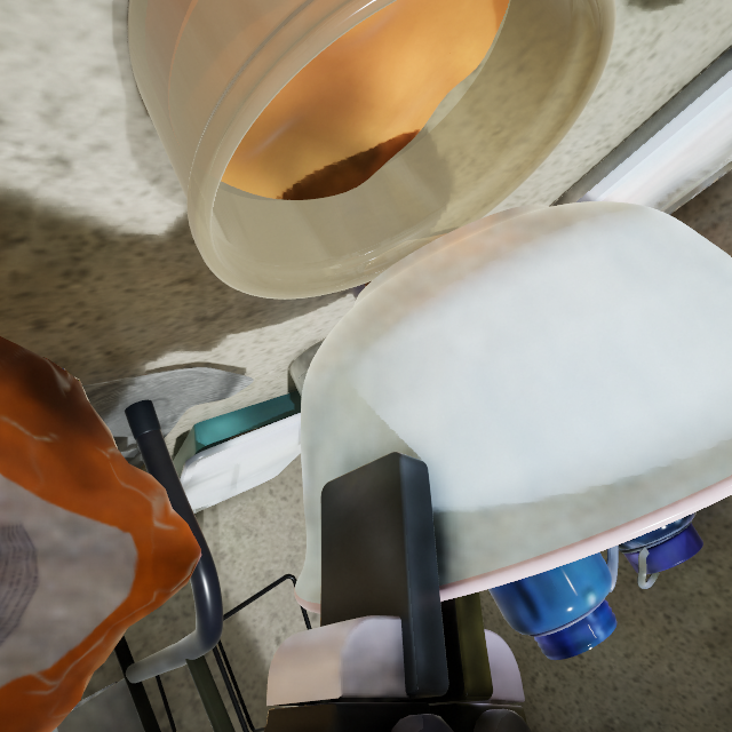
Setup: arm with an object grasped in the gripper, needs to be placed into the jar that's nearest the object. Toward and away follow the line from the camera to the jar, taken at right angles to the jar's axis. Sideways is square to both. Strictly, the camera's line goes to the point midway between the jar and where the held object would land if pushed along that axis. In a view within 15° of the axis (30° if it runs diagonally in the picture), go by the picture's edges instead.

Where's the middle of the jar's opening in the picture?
(411, 174)
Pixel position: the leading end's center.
(449, 262)
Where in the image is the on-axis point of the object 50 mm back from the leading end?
(528, 424)
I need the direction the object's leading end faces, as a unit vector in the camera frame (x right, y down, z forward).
[-0.41, -0.91, 0.11]
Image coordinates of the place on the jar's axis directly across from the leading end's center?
(435, 213)
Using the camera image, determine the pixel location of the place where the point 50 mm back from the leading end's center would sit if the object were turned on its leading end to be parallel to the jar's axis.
(545, 417)
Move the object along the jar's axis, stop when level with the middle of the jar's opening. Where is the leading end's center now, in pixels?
(430, 230)
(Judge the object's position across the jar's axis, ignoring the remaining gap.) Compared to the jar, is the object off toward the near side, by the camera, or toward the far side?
Toward the far side, 34 mm.
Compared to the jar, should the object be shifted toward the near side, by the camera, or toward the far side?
Toward the near side, 34 mm.
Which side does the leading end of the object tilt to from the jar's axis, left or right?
right
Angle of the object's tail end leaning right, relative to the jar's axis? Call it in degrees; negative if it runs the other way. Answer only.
-6
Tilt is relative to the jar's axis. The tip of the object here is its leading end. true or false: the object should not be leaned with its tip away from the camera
false
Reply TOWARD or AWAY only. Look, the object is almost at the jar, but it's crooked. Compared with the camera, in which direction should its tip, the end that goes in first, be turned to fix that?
AWAY
